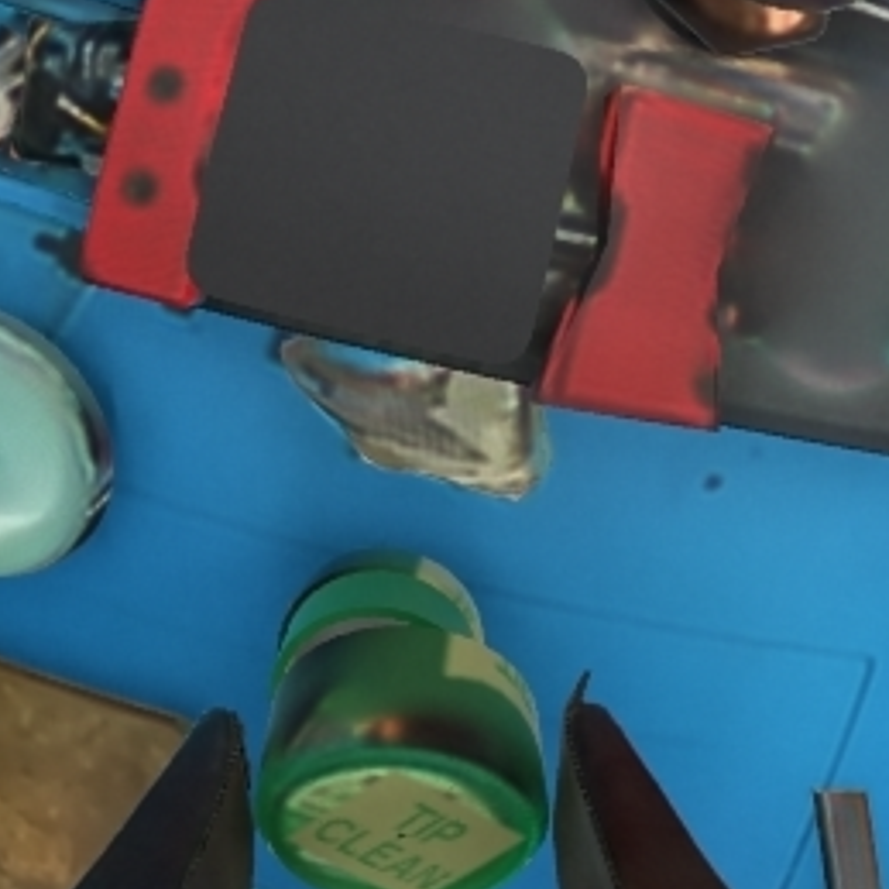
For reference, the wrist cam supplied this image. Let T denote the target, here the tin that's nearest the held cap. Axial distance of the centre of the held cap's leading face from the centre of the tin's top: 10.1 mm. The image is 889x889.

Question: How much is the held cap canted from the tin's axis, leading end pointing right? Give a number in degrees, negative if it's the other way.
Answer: -2
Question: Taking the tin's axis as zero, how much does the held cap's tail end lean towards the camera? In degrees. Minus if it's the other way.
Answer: -16
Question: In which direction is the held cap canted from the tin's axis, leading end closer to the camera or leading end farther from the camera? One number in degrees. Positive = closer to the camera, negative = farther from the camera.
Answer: 16
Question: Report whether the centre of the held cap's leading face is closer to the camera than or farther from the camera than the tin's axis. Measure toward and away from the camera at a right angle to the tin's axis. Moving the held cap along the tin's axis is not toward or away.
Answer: closer
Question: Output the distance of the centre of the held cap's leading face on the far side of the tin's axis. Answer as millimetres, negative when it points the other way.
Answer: -2.3
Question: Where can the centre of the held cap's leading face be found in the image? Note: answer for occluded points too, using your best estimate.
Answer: (404, 726)
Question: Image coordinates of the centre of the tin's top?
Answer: (375, 703)
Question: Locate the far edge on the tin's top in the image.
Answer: (368, 792)
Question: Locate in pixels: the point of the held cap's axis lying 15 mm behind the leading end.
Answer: (401, 822)
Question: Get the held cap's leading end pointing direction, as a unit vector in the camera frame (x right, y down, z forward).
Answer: [-0.04, -0.21, 0.98]
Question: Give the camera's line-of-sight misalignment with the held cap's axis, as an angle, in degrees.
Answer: 43°
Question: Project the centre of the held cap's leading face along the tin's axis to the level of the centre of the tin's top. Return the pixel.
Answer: (406, 690)
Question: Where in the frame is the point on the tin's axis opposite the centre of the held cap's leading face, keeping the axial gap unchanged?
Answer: (371, 740)
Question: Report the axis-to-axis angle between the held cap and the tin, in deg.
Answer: 16°
